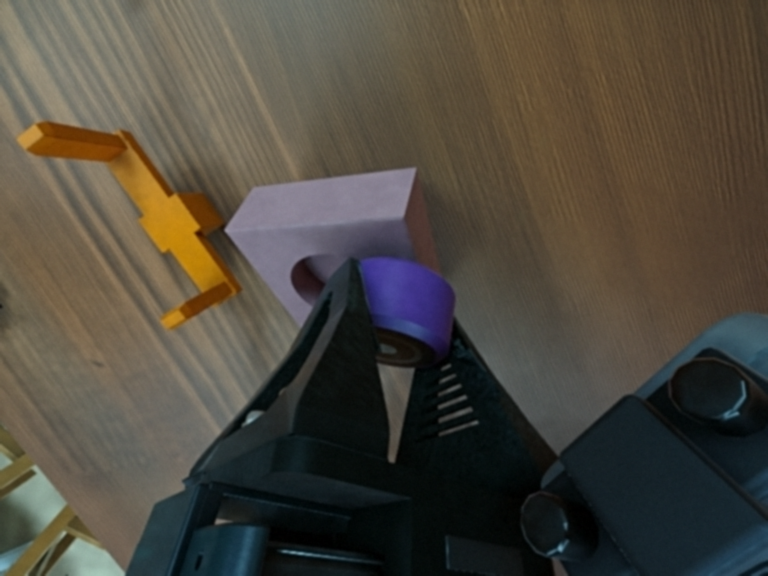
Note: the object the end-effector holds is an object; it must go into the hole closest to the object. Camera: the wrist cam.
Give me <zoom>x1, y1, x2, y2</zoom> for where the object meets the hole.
<zoom>240, 0, 620, 380</zoom>
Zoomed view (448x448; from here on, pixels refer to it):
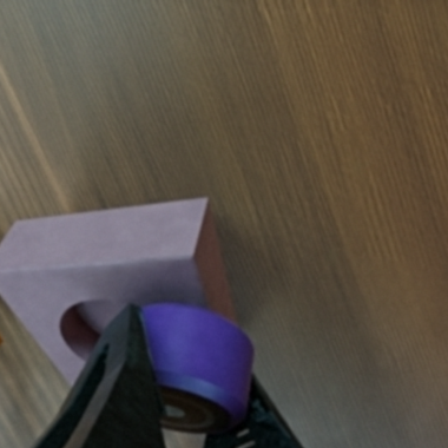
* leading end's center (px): (187, 337)
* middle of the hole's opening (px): (120, 343)
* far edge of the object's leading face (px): (175, 362)
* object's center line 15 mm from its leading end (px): (178, 376)
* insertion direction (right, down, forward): [0.21, -0.78, 0.60]
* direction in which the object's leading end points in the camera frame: [0.21, -0.86, 0.47]
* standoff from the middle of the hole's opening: 3 mm
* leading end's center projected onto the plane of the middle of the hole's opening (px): (189, 329)
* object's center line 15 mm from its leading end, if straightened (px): (178, 373)

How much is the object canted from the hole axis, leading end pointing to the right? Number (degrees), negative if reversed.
-1

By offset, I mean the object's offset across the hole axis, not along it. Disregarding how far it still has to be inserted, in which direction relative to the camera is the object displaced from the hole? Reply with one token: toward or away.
toward

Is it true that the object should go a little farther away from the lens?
Yes

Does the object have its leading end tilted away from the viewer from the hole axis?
no

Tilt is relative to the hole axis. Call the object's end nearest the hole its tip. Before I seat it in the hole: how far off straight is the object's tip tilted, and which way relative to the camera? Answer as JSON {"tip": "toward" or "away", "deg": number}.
{"tip": "toward", "deg": 9}
